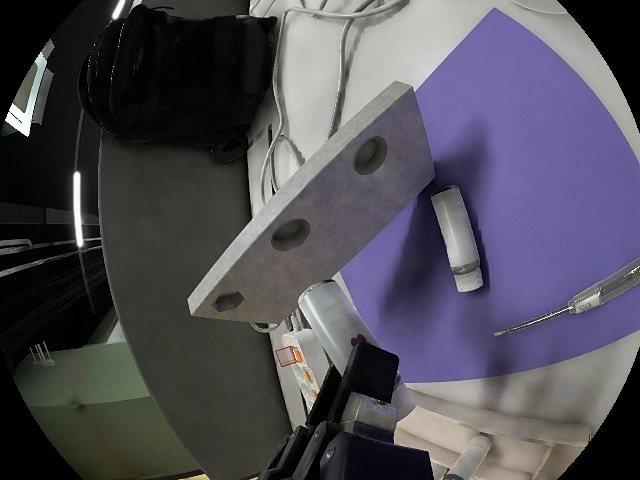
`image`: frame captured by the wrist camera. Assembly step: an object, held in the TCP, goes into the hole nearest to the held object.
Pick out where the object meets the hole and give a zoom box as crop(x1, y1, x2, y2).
crop(220, 200, 440, 420)
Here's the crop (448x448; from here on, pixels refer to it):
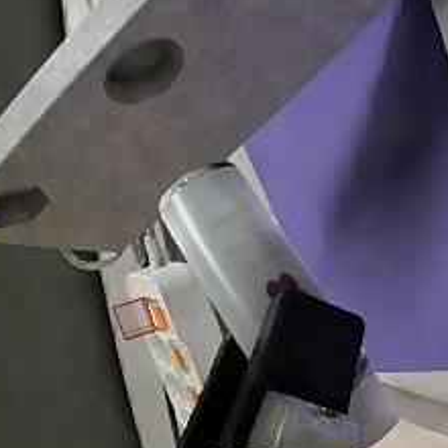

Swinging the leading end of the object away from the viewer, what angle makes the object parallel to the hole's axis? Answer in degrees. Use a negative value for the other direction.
4

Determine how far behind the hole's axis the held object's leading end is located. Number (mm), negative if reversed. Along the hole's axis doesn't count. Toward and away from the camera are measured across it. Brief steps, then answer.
Leading end at (195, 185), hole at (144, 72)
Gap along the axis ≈ 32.7 mm
Pushed straight in, it lands at (142, 101)
Its miss has a component of 23.3 px away from the viewer
Scale that way ≈ 2.13 px/mm
Offset = 23.3 / 2.13 = 10.9 mm
So: 10.9

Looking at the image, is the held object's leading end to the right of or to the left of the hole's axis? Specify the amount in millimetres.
5.1 mm left
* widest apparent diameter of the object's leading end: 88 px
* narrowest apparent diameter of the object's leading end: 31 px
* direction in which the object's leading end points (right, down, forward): [-0.50, -0.70, 0.51]
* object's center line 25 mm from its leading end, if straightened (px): (246, 263)
